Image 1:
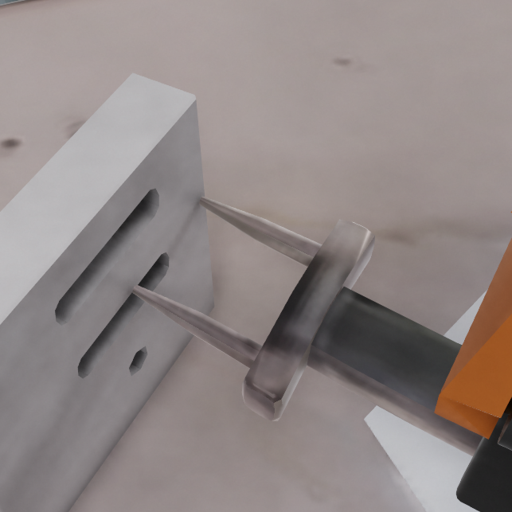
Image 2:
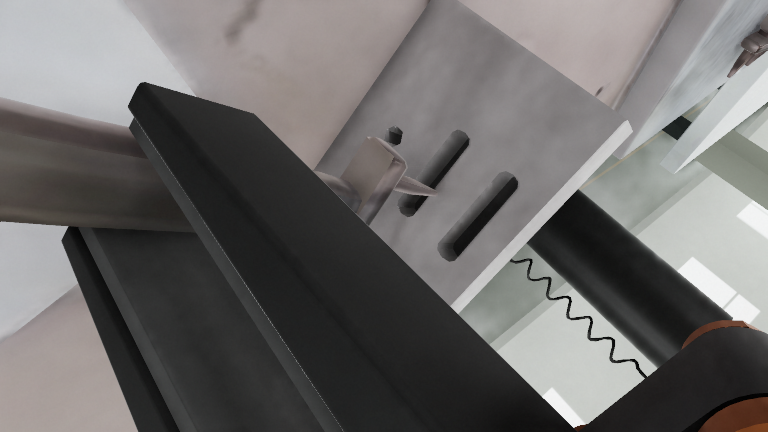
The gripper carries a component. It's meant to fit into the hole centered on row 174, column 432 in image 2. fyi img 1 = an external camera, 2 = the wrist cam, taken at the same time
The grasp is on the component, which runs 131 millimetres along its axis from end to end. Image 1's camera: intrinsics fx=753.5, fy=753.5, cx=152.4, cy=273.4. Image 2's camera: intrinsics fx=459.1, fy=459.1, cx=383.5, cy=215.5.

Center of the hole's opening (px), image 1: (125, 313)
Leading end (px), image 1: (168, 242)
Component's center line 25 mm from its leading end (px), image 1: (283, 300)
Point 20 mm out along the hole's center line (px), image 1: (215, 359)
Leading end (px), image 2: (410, 224)
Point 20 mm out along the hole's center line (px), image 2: (396, 165)
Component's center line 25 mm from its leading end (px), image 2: (357, 216)
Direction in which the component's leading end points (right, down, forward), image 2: [0.59, 0.10, 0.80]
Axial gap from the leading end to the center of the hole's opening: 0.3 mm
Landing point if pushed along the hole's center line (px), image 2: (411, 224)
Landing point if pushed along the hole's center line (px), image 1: (167, 242)
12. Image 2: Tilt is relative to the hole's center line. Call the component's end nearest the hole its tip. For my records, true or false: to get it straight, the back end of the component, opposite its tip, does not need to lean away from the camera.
True
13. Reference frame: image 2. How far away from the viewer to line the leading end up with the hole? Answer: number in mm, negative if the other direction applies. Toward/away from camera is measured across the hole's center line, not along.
-4.4
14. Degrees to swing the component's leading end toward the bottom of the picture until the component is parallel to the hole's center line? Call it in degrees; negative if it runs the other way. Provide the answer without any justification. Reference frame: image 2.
-2
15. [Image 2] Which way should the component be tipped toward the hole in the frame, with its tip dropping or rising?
rising
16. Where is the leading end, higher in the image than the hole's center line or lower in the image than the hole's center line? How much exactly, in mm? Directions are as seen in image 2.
15.5 mm lower
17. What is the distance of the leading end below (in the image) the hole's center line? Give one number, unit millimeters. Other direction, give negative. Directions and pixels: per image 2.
+15.5
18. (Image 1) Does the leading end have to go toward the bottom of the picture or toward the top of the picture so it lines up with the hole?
Down
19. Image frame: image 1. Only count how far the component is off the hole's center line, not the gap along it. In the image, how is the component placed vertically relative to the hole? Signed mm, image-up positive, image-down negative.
+15.8 mm
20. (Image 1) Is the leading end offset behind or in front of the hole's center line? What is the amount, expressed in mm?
2.9 mm behind
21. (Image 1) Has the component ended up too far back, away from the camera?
Yes
